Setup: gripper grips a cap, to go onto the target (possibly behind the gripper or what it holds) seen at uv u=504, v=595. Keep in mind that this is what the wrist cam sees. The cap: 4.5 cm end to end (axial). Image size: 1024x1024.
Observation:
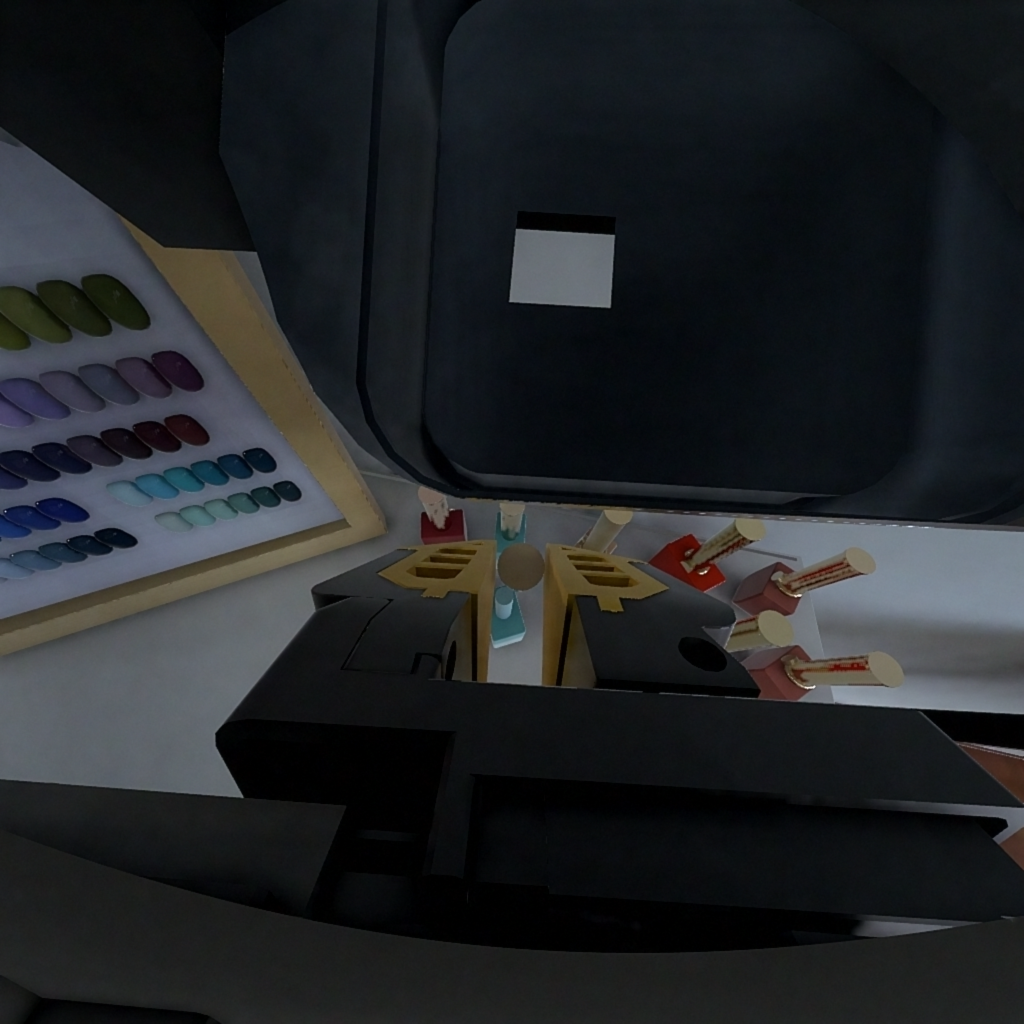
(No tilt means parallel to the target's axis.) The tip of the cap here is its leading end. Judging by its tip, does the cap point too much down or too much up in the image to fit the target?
up
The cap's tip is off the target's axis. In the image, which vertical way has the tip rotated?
Up
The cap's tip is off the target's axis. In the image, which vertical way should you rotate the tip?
Down
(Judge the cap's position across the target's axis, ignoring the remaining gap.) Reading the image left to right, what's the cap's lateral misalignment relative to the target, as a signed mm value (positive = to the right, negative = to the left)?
+5.3 mm
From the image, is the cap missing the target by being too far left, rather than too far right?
No
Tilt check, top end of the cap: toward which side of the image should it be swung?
Right
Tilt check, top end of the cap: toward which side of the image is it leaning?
Left
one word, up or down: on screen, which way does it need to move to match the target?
down
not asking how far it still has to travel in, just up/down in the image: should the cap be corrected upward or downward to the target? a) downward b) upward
a
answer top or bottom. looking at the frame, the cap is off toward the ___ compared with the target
top
